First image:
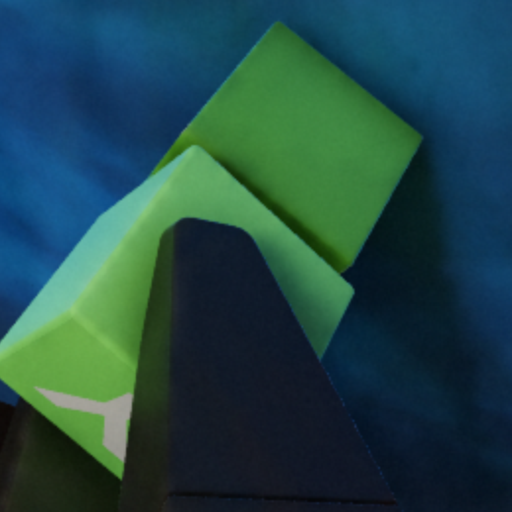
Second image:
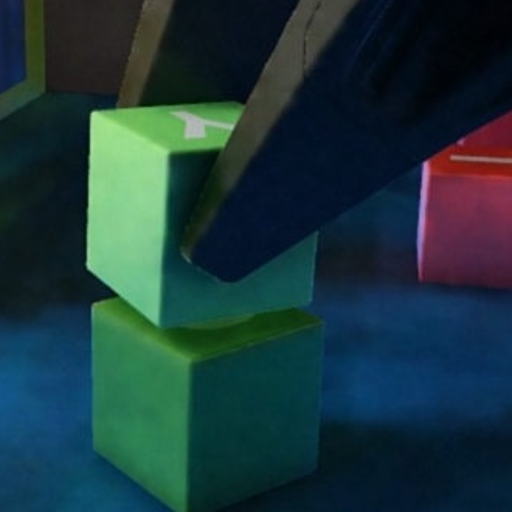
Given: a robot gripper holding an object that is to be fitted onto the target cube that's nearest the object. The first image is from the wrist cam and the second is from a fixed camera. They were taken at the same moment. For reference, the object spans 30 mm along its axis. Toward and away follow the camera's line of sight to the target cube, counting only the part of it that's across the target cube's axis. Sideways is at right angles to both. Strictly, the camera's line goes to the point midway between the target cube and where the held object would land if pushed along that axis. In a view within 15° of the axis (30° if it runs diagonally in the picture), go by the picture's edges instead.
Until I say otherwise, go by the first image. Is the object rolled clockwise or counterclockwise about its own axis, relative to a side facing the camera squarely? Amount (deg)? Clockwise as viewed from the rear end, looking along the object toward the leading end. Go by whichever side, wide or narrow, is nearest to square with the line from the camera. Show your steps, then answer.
Across its leading end, its midline runs from (144, 180) to (294, 315)
Square to the camera, that would run from (134, 192) to (308, 306)
So it's rolled about 16° clockwise
=> 16° clockwise

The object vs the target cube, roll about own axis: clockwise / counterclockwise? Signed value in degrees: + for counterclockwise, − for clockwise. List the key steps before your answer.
Across its leading end, its midline runs from (144, 180) to (294, 315)
Matched to the target cube, that would run from (138, 186) to (302, 311)
So it's rolled about 9° clockwise
=> -9

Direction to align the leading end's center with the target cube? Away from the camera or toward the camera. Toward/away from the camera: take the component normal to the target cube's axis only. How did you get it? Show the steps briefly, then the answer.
The first image: leading end at (220, 249), target cube at (223, 243)
The second image: leading end at (195, 287), target cube at (207, 310)
Let g be the gap along the axis, d the offset away from the first image's camera, and s the offset to the right in the first image
s ≈ 0.2 mm
In the first image it looks 0.9 mm out along the axis: 0.82 g + 0.57 d = 0.9
In the second image it looks 4.1 mm out along the axis: 0.92 g - 0.28 d + 0.27 s = 4.1
Solving: g = 3.4 mm, d = -3.3 mm
=> away

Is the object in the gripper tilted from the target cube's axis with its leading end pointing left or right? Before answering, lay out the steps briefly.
Leading end at (220, 249)
20 mm back along its center line: (151, 356)
If it were straight, that would be at (148, 352)
The difference has a component of 4.5 px right
At about 7.66 px/mm, that's 4.5 / 7.66 = 0.6 mm
Its rear end leans asin(0.6 / 20) = 2° that way, so its leading end points left
=> left
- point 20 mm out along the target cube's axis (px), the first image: (153, 342)
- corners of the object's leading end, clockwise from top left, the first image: (100, 214), (197, 140), (358, 289), (240, 338)
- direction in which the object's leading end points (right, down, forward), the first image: [0.46, -0.63, 0.63]
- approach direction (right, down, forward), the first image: [0.48, -0.60, 0.64]
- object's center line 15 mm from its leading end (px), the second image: (200, 206)
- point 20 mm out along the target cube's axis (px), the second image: (209, 202)
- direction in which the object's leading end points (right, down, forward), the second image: [-0.04, 0.95, 0.30]
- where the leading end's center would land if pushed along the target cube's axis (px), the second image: (195, 304)
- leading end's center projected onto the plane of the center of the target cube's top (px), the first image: (231, 233)

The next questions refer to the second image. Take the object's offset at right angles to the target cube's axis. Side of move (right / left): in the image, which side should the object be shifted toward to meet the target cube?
Right

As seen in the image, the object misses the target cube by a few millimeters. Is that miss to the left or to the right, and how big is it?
To the left, 2.1 mm
